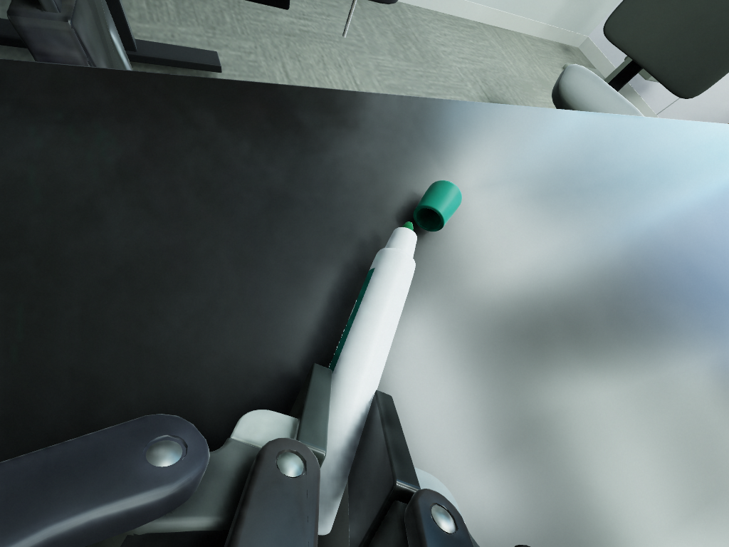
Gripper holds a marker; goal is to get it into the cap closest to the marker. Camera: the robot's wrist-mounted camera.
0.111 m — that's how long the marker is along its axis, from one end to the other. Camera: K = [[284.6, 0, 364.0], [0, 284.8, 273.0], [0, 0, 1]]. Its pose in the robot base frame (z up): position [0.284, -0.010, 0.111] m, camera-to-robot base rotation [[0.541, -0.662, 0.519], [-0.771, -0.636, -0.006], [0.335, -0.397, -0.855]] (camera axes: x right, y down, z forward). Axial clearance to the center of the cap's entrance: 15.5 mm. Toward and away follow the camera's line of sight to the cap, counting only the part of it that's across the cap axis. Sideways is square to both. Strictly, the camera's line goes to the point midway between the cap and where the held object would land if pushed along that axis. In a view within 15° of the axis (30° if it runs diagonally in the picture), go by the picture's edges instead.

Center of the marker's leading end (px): [409, 223]
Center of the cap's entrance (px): [428, 219]
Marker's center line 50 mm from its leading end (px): [373, 321]
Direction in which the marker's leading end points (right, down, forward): [0.34, -0.82, 0.46]
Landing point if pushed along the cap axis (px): [424, 205]
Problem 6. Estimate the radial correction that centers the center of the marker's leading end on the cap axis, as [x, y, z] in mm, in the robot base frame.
[0.1, -6.1, -5.4]
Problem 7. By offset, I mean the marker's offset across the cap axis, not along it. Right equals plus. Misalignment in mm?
-5.8 mm
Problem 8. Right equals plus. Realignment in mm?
5.8 mm
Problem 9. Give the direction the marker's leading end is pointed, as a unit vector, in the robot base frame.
[0.97, 0.25, 0.04]
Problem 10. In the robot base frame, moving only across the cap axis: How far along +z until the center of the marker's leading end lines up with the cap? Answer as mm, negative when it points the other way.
-5.4
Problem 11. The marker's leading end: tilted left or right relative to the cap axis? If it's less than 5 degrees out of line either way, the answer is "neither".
Left
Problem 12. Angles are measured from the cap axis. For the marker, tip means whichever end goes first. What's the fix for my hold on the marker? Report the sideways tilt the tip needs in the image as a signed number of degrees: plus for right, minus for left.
14°
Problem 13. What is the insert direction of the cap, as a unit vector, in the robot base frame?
[1.00, 0.00, 0.01]
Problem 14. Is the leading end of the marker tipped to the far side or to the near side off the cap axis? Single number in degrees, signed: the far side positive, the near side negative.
-3
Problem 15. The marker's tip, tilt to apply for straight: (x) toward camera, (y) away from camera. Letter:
y
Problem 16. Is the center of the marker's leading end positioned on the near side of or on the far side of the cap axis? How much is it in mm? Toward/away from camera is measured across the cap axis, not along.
Near side, 5.7 mm
